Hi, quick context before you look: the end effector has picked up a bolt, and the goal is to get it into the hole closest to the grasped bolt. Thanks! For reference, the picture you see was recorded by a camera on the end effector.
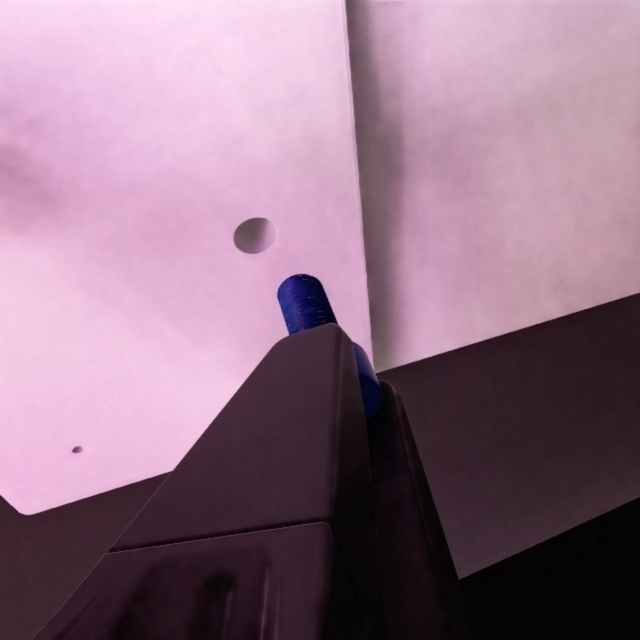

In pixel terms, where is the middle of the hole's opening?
(255, 236)
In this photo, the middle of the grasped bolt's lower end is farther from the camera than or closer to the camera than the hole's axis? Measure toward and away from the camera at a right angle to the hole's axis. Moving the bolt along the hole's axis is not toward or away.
Closer
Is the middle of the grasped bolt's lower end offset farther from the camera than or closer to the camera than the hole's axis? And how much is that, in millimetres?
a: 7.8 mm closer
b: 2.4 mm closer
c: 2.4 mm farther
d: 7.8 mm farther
b
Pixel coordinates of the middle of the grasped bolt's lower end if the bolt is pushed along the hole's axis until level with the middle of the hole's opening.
(272, 220)
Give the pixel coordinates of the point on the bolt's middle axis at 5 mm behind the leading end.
(305, 308)
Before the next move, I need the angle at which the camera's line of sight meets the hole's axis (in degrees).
39
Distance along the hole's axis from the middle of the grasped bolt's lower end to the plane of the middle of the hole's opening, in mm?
21.8 mm
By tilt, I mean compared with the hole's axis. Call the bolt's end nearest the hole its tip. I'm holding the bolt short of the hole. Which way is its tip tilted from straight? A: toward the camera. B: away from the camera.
B
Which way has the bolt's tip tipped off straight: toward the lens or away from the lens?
Away from the lens, by 7°.
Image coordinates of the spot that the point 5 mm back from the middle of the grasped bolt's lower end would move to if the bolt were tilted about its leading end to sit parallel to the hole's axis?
(307, 310)
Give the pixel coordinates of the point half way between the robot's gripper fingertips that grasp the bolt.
(330, 361)
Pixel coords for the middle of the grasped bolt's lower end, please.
(299, 291)
